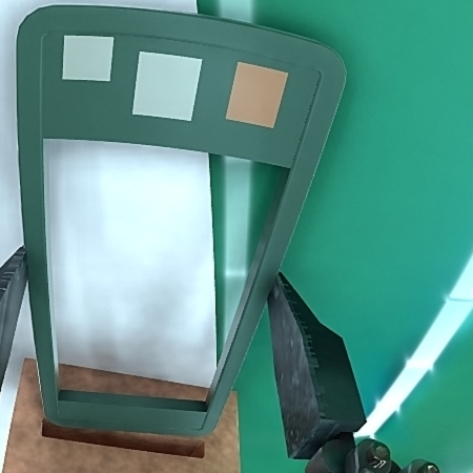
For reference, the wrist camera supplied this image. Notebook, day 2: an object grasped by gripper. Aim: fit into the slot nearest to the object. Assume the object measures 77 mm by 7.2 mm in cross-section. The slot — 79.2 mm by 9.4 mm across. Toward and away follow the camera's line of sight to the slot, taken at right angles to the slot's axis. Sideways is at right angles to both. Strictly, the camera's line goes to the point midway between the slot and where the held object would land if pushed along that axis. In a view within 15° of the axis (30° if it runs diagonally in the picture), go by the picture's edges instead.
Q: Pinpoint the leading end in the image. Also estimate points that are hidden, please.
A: (129, 426)

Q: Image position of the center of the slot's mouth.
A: (125, 439)

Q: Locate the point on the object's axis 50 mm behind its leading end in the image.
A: (139, 353)

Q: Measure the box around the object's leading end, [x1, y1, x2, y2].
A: [54, 413, 203, 438]

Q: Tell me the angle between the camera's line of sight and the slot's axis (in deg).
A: 24 degrees

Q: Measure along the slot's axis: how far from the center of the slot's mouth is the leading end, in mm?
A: 7 mm

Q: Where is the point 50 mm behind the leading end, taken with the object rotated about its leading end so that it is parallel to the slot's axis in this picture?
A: (157, 372)

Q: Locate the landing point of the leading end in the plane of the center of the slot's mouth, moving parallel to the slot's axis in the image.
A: (126, 432)

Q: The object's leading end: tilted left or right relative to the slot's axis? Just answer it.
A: right

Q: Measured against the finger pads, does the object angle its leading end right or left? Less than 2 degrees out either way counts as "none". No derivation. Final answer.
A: none

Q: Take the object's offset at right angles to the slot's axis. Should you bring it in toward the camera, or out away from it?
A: In toward the camera

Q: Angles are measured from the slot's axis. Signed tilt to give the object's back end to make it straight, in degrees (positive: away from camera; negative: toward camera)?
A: -5°

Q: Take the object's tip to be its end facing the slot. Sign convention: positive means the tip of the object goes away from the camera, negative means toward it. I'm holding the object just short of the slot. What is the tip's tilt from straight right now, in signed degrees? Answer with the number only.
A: -5
